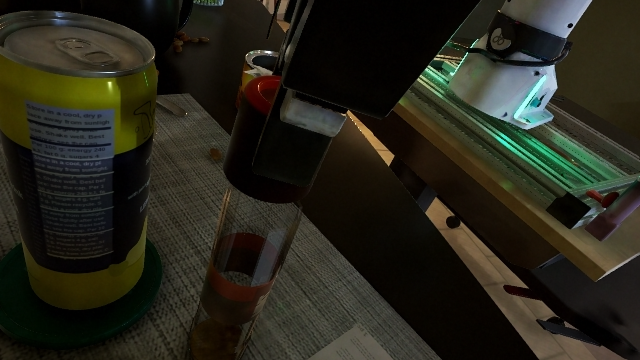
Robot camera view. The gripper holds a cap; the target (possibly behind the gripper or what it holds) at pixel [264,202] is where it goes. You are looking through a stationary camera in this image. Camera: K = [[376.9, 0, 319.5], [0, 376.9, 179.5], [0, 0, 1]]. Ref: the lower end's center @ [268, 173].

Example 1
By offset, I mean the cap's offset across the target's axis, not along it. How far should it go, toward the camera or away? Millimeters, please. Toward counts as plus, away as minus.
+13 mm

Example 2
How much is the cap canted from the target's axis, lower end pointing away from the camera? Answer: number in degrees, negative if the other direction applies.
-0.4

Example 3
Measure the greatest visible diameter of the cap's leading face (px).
91 px

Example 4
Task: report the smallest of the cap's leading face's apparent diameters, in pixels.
52 px

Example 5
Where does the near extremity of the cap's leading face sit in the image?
[259, 201]

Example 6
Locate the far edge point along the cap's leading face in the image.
[275, 151]

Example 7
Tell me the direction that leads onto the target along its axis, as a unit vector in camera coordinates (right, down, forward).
[-0.31, 0.76, 0.56]

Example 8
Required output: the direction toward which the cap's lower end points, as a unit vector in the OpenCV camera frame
[-0.33, 0.76, 0.56]

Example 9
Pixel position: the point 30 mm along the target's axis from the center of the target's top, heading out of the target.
[282, 143]

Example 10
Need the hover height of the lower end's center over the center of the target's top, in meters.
0.005 m

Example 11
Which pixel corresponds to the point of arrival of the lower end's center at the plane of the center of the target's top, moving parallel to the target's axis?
[265, 183]

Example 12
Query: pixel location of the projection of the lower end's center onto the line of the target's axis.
[267, 193]

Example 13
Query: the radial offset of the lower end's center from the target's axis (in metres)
0.013 m
